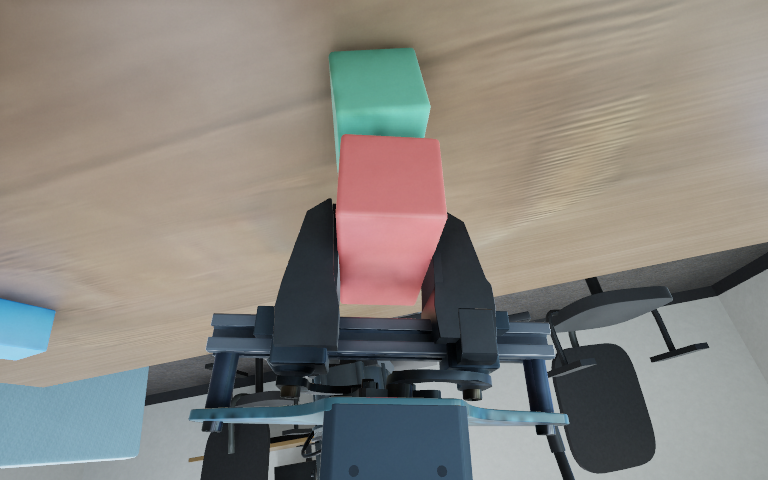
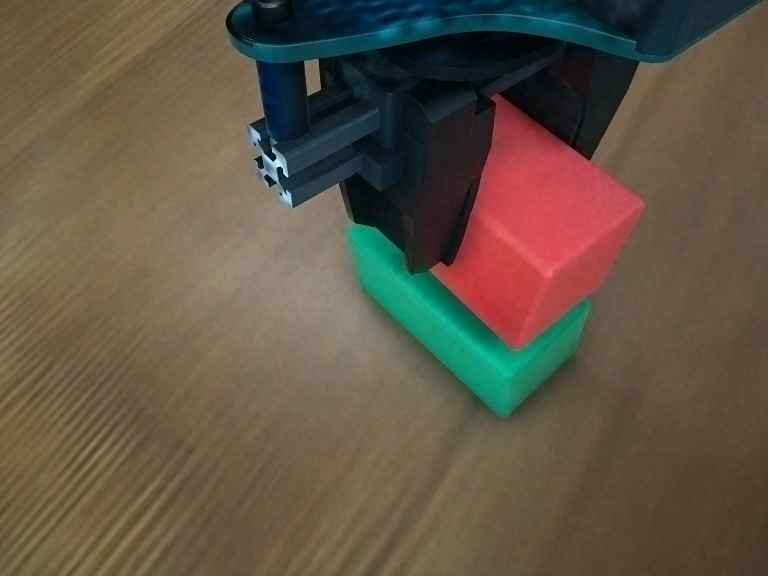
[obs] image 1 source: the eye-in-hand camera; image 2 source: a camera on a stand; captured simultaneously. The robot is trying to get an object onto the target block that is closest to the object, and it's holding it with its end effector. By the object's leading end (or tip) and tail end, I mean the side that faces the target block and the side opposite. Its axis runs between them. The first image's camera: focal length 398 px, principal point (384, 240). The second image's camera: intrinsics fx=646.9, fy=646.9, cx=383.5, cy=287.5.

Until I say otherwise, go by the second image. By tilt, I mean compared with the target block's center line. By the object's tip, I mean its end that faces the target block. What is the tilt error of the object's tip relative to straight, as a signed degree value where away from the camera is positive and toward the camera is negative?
-3.9°

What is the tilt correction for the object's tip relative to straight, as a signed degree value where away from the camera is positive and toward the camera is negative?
+3.9°

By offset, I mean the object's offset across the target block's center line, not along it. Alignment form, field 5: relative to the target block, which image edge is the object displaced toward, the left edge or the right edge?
Right edge

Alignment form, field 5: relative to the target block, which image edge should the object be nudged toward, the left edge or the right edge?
Left edge

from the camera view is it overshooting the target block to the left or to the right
to the right

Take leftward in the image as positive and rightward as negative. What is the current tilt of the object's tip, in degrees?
8.3°

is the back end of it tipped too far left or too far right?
right
